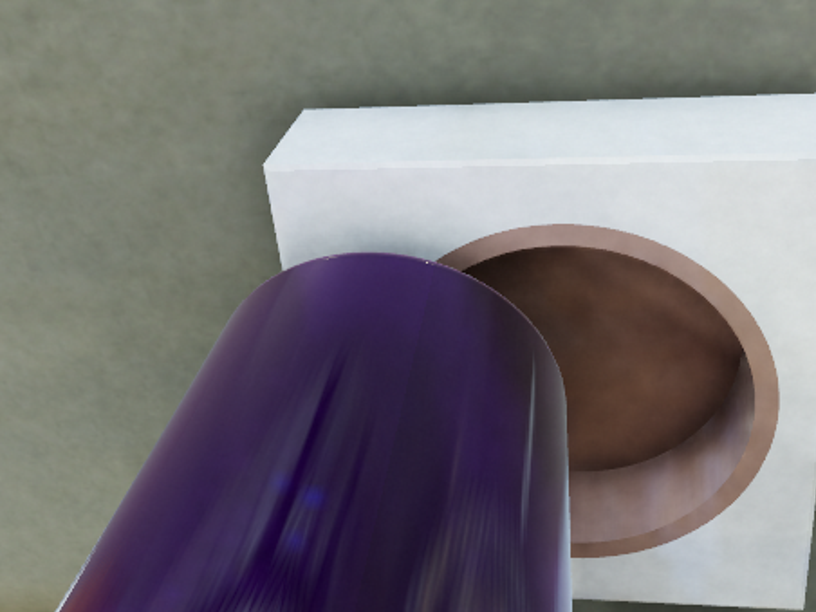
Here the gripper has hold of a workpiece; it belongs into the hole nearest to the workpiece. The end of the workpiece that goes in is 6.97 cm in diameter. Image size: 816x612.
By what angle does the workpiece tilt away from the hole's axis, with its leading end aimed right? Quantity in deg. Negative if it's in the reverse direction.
-1.9
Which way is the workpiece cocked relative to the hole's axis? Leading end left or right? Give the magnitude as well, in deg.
1.9 degrees left
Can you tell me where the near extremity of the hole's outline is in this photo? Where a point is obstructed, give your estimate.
[606, 250]
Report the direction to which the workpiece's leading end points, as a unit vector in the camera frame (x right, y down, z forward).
[0.12, -0.56, 0.82]
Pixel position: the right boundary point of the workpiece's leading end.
[558, 421]
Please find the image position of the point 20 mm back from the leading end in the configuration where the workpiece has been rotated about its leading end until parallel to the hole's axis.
[369, 456]
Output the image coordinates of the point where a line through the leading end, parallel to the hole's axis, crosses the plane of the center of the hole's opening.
[394, 380]
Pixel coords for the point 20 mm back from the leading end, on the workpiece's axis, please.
[372, 463]
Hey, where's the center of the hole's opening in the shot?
[566, 406]
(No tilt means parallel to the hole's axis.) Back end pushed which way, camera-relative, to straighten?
Toward the camera.
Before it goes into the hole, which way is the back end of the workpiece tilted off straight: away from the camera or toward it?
The back end is tilted 4.4° away from the camera.
